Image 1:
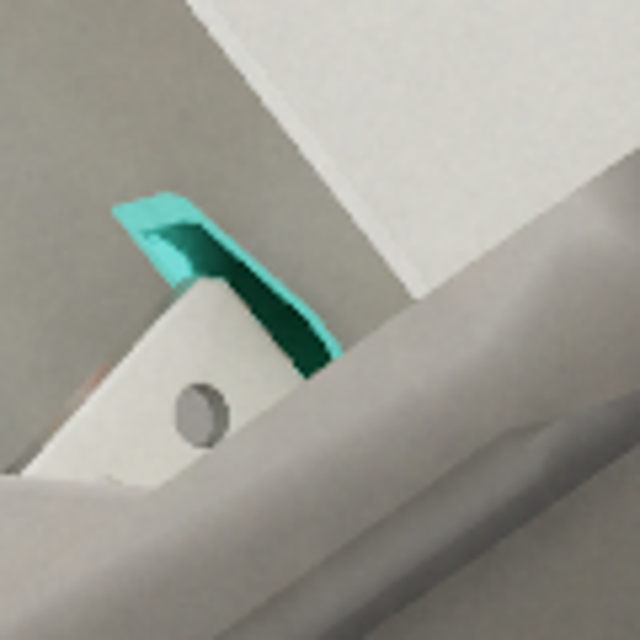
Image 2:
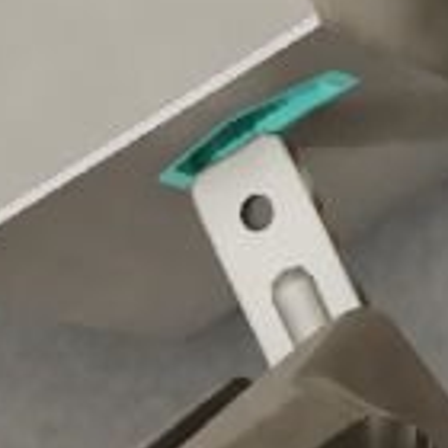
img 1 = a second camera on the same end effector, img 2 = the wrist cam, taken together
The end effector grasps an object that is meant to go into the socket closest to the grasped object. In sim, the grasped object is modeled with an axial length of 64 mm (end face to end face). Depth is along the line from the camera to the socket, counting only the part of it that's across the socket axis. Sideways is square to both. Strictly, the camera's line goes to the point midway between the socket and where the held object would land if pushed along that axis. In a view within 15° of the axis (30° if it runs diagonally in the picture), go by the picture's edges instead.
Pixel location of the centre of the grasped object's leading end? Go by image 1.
(264, 335)
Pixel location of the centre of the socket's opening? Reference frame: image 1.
(271, 338)
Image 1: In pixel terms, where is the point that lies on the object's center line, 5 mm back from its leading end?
(178, 433)
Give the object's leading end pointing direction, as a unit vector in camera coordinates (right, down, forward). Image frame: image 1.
[0.59, -0.60, 0.54]
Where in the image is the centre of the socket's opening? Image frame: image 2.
(250, 127)
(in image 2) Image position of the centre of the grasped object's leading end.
(232, 152)
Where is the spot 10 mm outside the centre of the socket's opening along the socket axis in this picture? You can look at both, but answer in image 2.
(319, 275)
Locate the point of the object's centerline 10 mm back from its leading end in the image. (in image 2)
(302, 301)
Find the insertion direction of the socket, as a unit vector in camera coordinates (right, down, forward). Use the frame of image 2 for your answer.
[-0.41, -0.79, 0.46]
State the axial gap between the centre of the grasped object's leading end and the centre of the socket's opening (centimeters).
0.14 cm
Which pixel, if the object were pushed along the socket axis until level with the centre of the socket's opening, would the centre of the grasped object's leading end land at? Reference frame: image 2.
(222, 131)
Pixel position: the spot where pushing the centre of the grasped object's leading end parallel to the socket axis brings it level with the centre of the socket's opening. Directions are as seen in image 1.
(287, 309)
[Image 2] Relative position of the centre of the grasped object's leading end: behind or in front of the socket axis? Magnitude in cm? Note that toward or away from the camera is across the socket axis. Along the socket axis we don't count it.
in front, 0.17 cm
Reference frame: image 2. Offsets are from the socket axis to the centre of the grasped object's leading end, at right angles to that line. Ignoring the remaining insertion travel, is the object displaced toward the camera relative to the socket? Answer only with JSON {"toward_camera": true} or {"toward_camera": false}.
{"toward_camera": true}
